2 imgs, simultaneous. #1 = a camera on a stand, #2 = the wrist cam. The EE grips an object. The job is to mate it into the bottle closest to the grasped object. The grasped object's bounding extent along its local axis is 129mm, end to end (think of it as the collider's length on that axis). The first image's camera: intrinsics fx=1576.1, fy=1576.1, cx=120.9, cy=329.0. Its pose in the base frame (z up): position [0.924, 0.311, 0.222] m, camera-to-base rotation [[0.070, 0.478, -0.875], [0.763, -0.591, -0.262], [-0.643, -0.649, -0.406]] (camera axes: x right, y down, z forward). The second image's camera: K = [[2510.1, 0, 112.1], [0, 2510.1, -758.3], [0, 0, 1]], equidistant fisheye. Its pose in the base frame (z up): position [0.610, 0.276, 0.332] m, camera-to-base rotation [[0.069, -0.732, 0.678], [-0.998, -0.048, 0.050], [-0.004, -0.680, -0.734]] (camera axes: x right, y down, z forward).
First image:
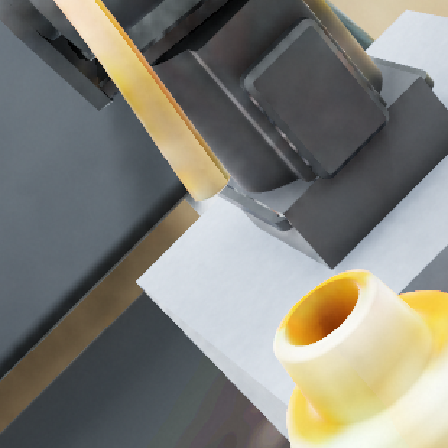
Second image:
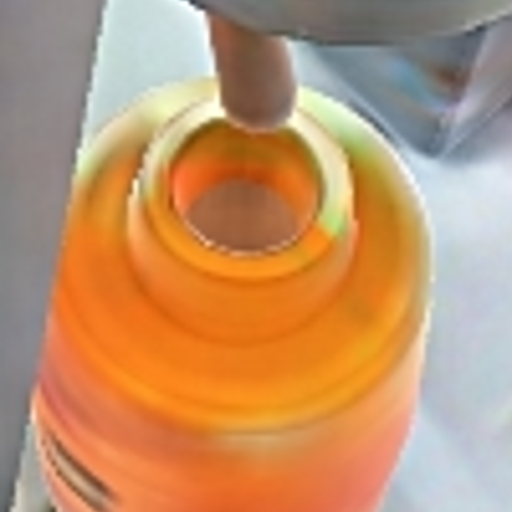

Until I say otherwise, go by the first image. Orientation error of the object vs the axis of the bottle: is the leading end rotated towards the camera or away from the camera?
Towards
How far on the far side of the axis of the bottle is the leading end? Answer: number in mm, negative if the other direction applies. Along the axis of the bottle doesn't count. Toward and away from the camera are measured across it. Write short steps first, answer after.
The first image: leading end at [216, 191], bottle at [321, 312]
The second image: leading end at [258, 98], bottle at [246, 183]
Let g be the gap along the axis, d the offset away from the first image's camera, and s the offset to the right in the first image
s ≈ 0.5 mm
In the first image it looks 25.2 mm out along the axis: 0.88 g + 0.48 d = 25.2
In the second image it looks 7.6 mm out along the axis: 0.37 g - 0.9 d - 0.22 s = 7.6
Solving: g = 27.2 mm, d = 2.6 mm
=> +2.6
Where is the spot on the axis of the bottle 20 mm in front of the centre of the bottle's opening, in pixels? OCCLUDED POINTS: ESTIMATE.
[246, 229]
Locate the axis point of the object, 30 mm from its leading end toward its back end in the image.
[90, 46]
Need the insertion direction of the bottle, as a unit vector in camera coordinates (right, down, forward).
[0.64, 0.65, 0.41]
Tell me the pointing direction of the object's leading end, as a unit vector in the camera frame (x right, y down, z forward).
[0.65, 0.71, 0.26]
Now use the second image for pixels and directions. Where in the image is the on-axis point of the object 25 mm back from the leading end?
[272, 21]
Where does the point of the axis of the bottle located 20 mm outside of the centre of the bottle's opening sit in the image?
[255, 103]
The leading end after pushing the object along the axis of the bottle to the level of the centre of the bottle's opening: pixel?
[245, 207]
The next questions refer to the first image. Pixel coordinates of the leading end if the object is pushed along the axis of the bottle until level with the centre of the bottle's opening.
[319, 305]
